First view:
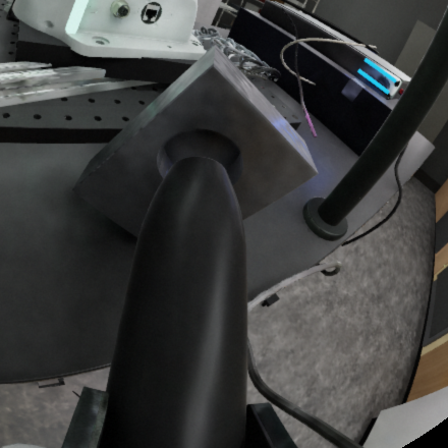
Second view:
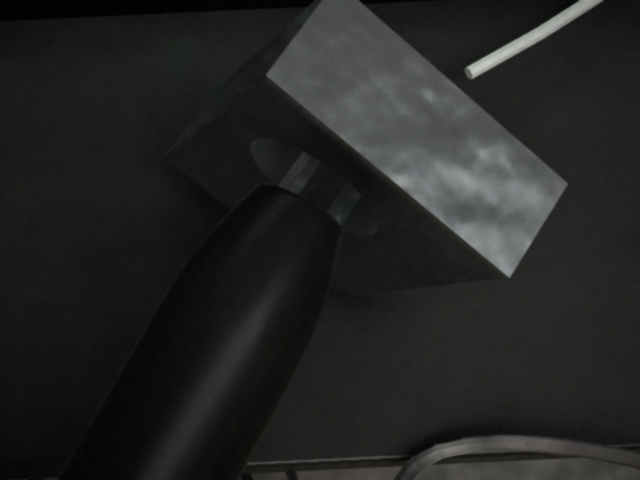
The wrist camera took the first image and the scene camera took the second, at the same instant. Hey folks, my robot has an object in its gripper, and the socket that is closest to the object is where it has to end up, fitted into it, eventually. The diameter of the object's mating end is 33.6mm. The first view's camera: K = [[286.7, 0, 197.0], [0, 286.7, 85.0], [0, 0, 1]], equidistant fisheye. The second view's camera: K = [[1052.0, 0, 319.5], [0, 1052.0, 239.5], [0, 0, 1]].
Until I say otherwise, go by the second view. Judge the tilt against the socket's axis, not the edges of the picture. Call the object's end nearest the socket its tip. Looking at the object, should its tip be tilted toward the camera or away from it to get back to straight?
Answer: away
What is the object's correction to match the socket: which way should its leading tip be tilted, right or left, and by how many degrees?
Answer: Right, 6 degrees
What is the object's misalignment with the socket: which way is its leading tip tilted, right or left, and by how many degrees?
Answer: Left, 6 degrees
